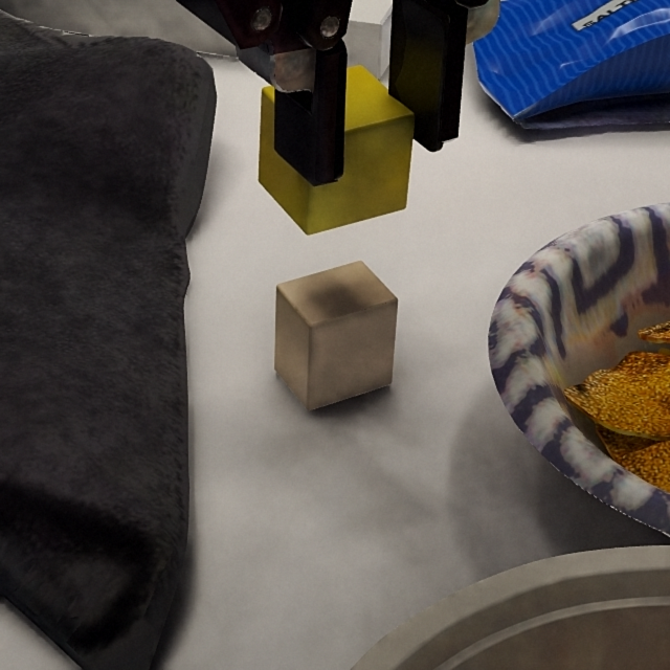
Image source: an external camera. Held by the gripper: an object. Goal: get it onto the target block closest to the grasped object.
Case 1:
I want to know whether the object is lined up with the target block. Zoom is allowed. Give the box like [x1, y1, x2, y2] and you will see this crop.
[150, 70, 460, 380]
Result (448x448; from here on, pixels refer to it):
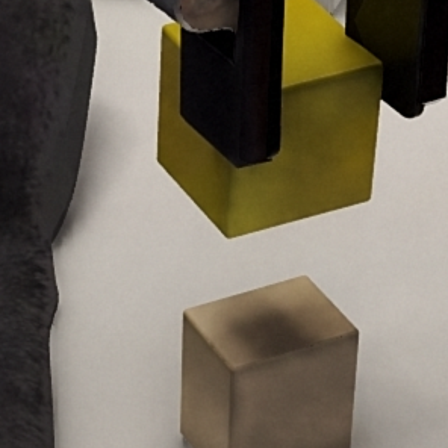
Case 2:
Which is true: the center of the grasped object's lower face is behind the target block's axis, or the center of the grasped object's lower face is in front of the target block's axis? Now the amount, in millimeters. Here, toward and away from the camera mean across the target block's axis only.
3.5 mm behind
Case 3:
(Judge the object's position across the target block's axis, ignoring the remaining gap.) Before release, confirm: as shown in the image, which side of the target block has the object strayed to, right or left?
Left
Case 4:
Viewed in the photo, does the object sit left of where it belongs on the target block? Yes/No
Yes
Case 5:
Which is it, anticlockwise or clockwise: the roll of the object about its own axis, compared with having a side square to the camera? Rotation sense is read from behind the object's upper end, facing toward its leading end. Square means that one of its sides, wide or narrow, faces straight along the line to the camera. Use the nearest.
anticlockwise
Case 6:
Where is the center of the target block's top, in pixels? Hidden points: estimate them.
[270, 319]
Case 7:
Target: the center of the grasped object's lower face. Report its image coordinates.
[262, 182]
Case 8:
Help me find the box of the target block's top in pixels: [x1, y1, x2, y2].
[179, 271, 362, 369]
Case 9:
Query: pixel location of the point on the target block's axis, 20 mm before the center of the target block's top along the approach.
[271, 228]
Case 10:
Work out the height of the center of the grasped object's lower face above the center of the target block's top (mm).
27.8
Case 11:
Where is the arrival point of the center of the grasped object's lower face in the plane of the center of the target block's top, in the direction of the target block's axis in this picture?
[261, 308]
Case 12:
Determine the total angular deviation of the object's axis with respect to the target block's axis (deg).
1.3
